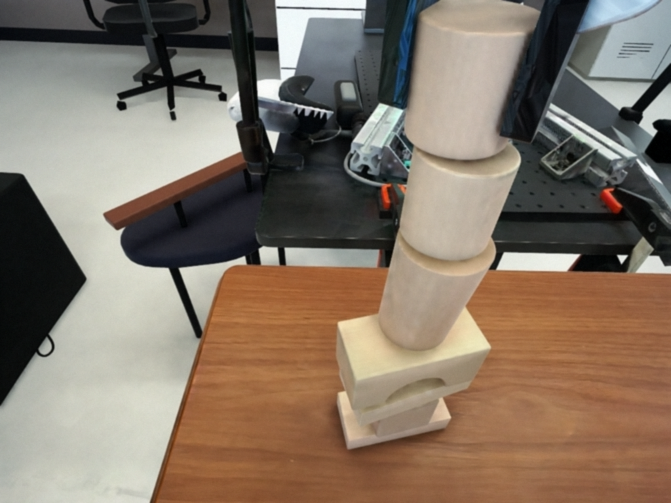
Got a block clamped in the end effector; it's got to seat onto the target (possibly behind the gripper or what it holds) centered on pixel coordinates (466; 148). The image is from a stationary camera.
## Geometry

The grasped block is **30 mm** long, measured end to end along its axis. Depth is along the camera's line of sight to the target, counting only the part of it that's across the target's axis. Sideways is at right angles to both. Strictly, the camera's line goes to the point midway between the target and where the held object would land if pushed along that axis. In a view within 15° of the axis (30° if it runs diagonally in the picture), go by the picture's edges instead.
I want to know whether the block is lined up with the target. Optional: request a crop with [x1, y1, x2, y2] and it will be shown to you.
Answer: [300, 0, 590, 290]
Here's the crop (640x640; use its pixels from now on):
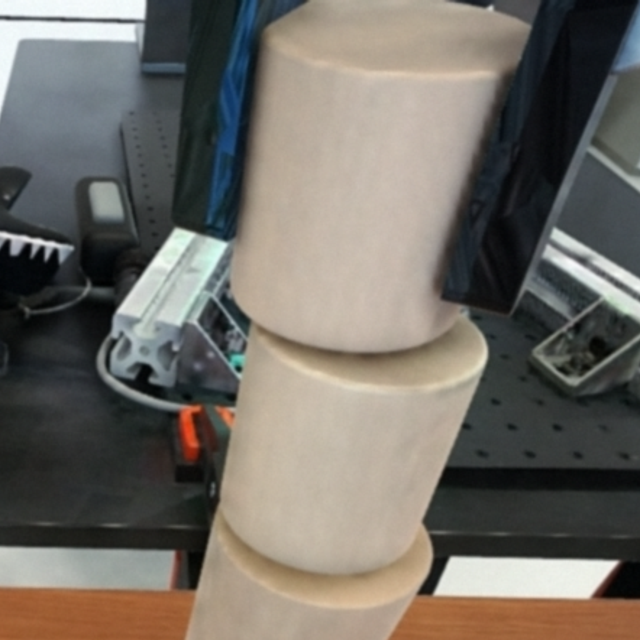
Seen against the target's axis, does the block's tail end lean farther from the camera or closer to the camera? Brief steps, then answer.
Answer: Lower end at [341, 293]
20 mm back along its center line: [381, 129]
If it were straight, that would be at [384, 126]
The difference has a component of 3.2 px closer to the camera
At about 2.7 px/mm, that's 3.2 / 2.7 = 1.2 mm
Its tail end leans asin(1.2 / 20) = 3° that way, so its lower end points farther from the camera
Answer: Closer
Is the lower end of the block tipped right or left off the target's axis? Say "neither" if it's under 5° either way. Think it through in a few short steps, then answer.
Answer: Lower end at [341, 293]
20 mm back along its center line: [381, 129]
If it were straight, that would be at [384, 126]
The difference has a component of 1.9 px left
At about 9.25 px/mm, that's 1.9 / 9.25 = 0.2 mm
Its tail end leans asin(0.2 / 20) = 1° that way, so its lower end points right
Answer: neither
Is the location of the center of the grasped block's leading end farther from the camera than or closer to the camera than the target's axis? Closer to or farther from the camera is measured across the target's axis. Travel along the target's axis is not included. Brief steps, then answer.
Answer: Lower end at [341, 293], target at [368, 326]
Gap along the axis ≈ 1.5 mm
Pushed straight on, it lands at [338, 304]
Its miss has a component of 16.8 px farther from the camera
Scale that way ≈ 3.59 px/mm
Offset = 16.8 / 3.59 = 4.7 mm
Answer: Farther
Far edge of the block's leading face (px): [356, 244]
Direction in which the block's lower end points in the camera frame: [0.01, 0.69, 0.72]
